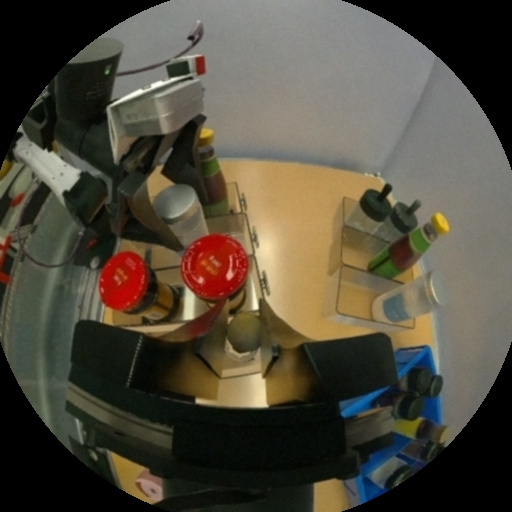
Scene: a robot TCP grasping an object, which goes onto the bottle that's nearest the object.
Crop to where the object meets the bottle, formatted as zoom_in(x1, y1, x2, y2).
zoom_in(200, 280, 300, 380)
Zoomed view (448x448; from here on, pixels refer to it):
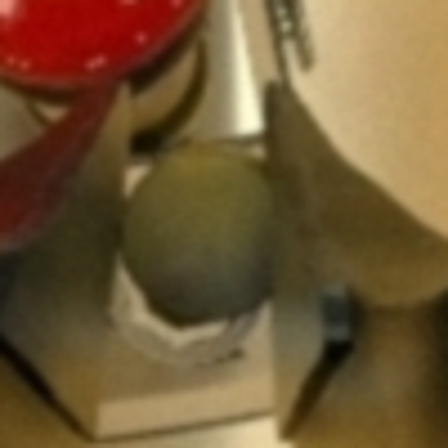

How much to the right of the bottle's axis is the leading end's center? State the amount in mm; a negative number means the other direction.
5

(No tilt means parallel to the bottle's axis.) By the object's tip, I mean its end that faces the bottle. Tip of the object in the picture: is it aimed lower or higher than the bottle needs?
higher

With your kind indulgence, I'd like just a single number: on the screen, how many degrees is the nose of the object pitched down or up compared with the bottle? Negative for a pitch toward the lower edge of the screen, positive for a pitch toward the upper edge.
+14°

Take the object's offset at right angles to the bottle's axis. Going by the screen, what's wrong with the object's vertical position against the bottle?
It's high

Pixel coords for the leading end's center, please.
(210, 218)

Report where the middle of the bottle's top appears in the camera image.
(183, 287)

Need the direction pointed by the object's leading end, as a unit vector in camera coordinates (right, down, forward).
[-0.02, 0.21, 0.98]

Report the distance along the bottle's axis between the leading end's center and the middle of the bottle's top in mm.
Unclear from nearly end-on: probably 1 to 17 mm. A look from the side would help.

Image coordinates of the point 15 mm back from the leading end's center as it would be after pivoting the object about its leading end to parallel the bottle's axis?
(211, 211)

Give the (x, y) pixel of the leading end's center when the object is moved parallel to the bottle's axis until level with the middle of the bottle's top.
(210, 220)

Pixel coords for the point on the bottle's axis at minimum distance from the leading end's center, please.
(182, 288)
